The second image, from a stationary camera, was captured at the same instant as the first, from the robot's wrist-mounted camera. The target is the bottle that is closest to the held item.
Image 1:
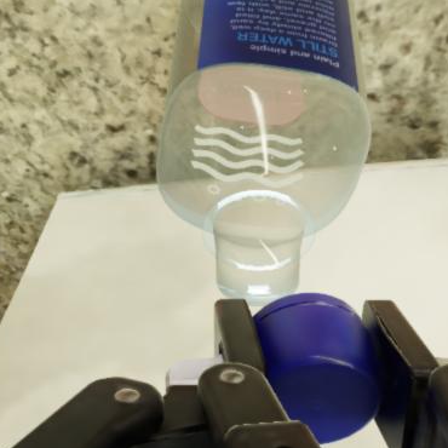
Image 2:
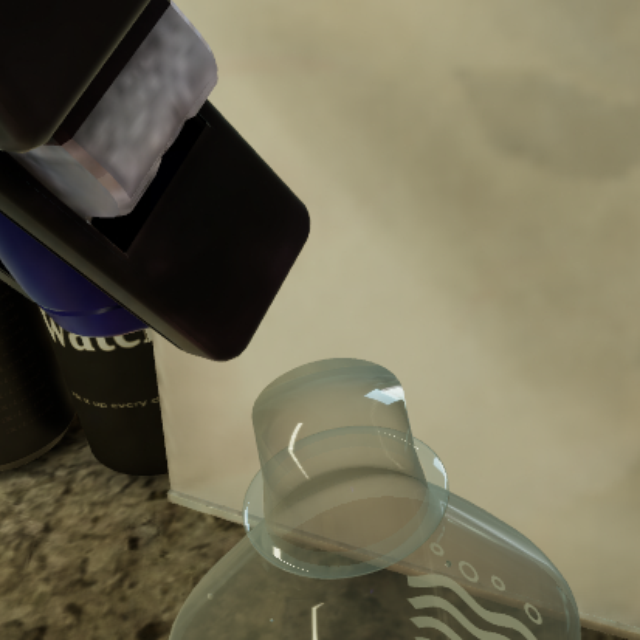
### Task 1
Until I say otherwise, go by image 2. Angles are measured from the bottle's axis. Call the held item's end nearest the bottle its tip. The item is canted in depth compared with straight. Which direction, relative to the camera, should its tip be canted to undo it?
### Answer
Toward the camera
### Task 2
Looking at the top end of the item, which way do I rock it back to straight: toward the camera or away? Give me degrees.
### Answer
Away from the camera, 4°
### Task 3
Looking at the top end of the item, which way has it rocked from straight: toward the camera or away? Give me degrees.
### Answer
Toward the camera, 4°
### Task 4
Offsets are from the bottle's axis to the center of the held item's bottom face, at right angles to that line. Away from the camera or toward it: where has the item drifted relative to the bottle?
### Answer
Toward it
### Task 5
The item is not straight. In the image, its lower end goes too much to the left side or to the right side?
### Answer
right
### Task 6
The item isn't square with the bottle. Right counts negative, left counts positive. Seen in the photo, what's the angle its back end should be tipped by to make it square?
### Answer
-13°
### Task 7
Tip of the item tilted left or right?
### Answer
Right
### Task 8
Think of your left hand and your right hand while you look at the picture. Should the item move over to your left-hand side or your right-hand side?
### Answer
It should move over to the right-hand side.
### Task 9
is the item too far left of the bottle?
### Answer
yes
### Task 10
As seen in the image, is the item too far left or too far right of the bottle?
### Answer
Too far left
